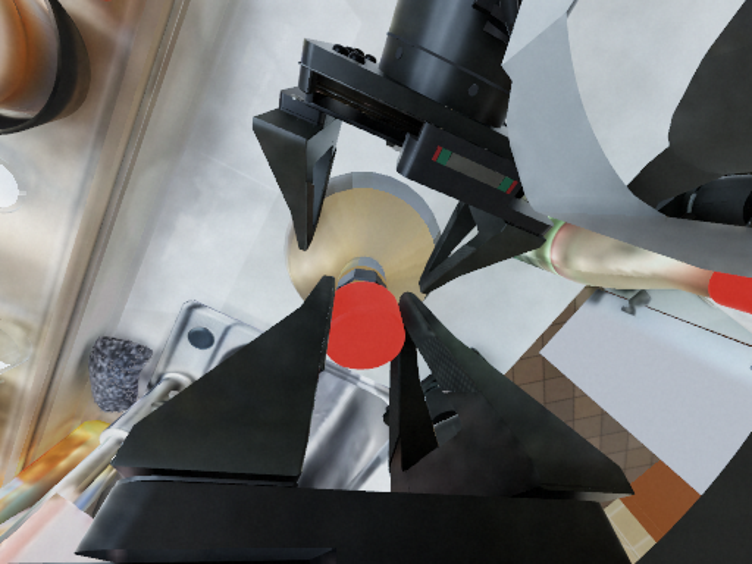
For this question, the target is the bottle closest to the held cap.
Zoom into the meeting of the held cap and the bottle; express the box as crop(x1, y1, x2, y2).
crop(260, 230, 410, 380)
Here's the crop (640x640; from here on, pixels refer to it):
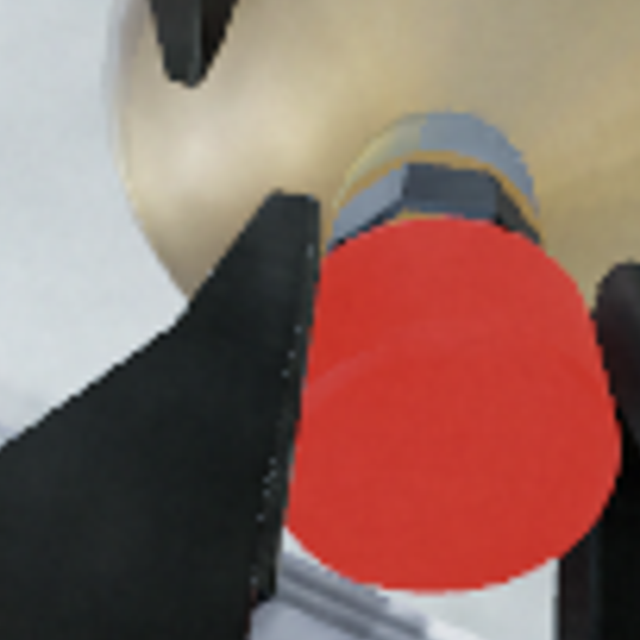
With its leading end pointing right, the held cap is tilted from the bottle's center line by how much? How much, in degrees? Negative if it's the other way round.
-3
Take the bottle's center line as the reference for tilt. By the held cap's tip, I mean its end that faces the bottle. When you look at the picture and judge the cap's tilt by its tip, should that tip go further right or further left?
The tip should go further right.
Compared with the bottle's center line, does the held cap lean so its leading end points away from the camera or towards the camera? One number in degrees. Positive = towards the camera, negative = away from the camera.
14
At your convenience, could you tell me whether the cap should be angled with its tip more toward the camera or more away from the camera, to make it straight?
Away
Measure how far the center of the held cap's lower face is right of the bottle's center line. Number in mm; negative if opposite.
0.6
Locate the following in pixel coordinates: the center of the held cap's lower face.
[436, 341]
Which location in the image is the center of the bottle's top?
[432, 311]
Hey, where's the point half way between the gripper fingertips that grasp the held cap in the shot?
[456, 270]
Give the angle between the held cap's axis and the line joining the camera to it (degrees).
38 degrees
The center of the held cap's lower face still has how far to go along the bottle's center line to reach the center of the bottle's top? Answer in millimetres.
7.7 mm
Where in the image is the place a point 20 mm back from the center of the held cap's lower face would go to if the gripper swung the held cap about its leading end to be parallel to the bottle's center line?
[432, 436]
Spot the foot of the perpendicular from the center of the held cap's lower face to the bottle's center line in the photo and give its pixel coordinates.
[430, 339]
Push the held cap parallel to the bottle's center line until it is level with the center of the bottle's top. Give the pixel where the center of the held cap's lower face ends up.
[437, 312]
